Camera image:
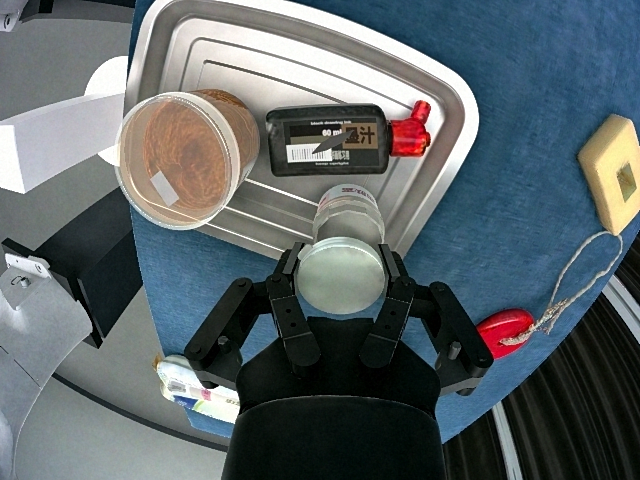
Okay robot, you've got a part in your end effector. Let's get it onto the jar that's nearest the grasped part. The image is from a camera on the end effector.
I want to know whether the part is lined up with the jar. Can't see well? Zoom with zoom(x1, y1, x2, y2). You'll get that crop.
zoom(260, 190, 400, 330)
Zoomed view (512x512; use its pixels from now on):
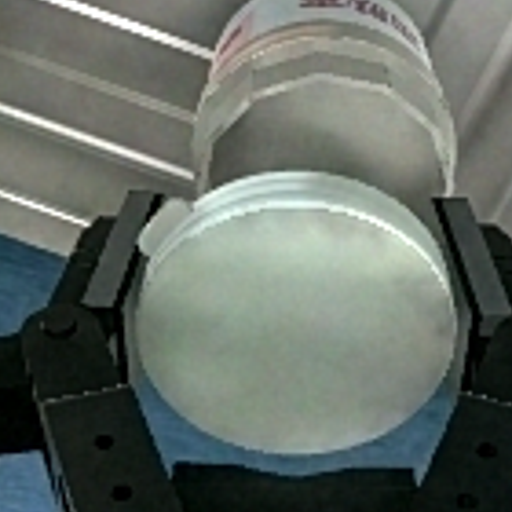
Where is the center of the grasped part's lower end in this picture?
(296, 303)
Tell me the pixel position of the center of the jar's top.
(325, 190)
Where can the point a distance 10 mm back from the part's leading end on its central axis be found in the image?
(295, 340)
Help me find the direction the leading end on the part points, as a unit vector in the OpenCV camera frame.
[0.07, -0.50, 0.86]
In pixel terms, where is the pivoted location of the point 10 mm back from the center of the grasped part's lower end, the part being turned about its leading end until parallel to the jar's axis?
(296, 341)
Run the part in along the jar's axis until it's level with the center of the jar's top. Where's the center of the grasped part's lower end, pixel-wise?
(296, 243)
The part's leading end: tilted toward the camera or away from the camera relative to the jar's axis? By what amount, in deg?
Away, 1 deg
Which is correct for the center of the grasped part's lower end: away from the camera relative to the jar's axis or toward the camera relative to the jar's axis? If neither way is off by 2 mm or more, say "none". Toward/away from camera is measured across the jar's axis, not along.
Away
